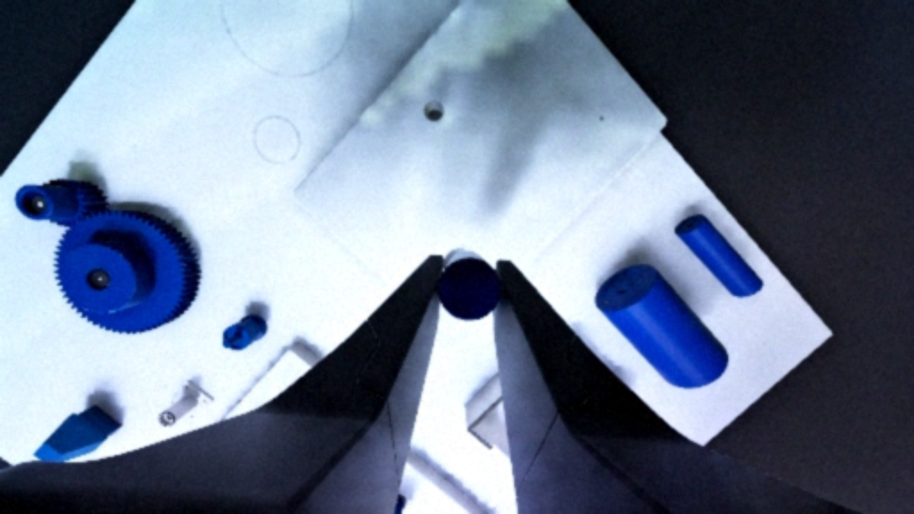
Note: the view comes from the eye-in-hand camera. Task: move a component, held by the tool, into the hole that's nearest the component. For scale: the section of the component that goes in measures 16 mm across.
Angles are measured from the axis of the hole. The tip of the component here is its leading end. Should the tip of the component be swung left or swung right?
It should be swung left.
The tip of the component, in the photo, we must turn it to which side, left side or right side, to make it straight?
left
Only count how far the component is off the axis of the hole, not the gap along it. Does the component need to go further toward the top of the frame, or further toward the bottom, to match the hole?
Further toward the bottom
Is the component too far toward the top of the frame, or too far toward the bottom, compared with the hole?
Too far toward the top
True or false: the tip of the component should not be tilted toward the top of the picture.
False
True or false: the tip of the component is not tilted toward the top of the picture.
True
